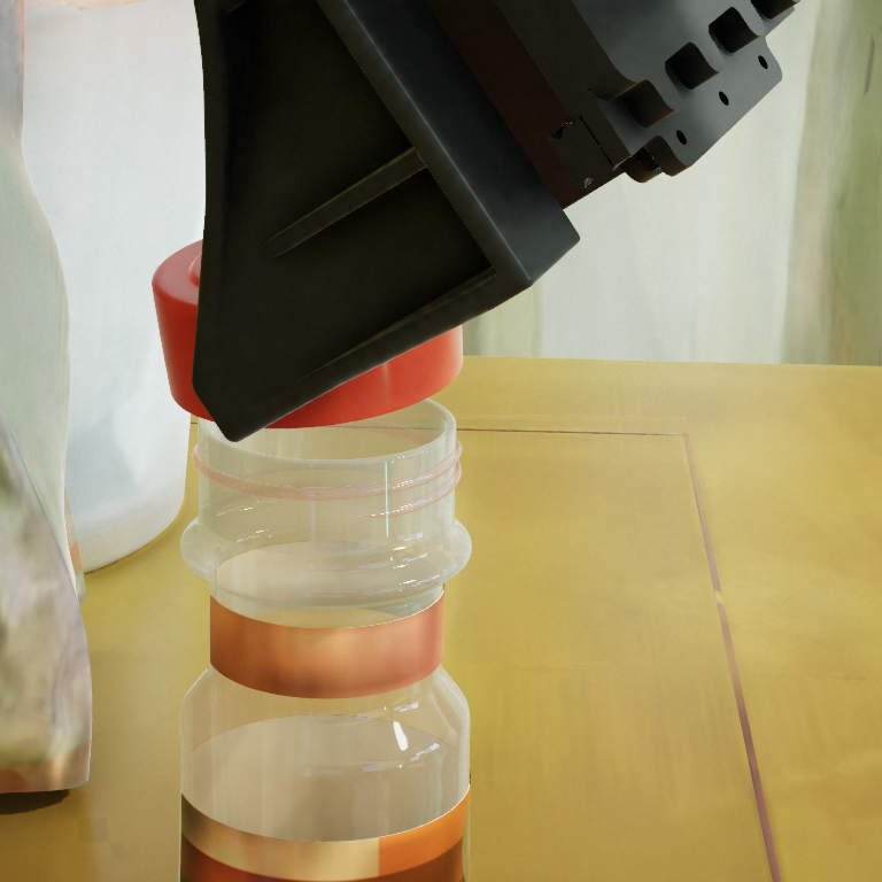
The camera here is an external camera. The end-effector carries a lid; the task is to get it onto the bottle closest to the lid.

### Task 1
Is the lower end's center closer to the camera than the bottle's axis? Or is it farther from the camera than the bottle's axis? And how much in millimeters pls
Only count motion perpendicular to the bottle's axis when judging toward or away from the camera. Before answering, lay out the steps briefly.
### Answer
Lower end at (316, 373), bottle at (327, 419)
Gap along the axis ≈ 5.1 mm
Pushed straight on, it lands at (316, 402)
Its miss has a component of 17.5 px farther from the camera
Scale that way ≈ 1.8 px/mm
Offset = 17.5 / 1.8 = 9.7 mm
=> farther, 9.7 mm
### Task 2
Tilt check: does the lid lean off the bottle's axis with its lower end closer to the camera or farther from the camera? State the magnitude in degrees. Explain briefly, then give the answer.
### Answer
Lower end at (316, 373)
10 mm back along its center line: (310, 319)
If it were straight, that would be at (317, 318)
The difference has a component of 0.9 px closer to the camera
At about 1.62 px/mm, that's 0.9 / 1.62 = 0.6 mm
Its tail end leans asin(0.6 / 10) = 3° that way, so its lower end points farther from the camera
=> farther, 3 degrees
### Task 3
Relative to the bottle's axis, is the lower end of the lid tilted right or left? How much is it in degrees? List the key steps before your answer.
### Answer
Lower end at (316, 373)
10 mm back along its center line: (310, 319)
If it were straight, that would be at (317, 318)
The difference has a component of 6.5 px left
At about 5.82 px/mm, that's 6.5 / 5.82 = 1.1 mm
Its tail end leans asin(1.1 / 10) = 6° that way, so its lower end points right
=> right, 6 degrees
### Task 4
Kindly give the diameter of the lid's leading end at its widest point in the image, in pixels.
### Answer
294 px
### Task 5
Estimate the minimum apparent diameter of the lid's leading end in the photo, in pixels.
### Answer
102 px
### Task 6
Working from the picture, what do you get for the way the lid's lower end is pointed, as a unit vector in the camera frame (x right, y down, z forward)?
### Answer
[0.09, 0.92, 0.37]
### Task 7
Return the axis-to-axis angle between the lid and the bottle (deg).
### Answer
7 degrees
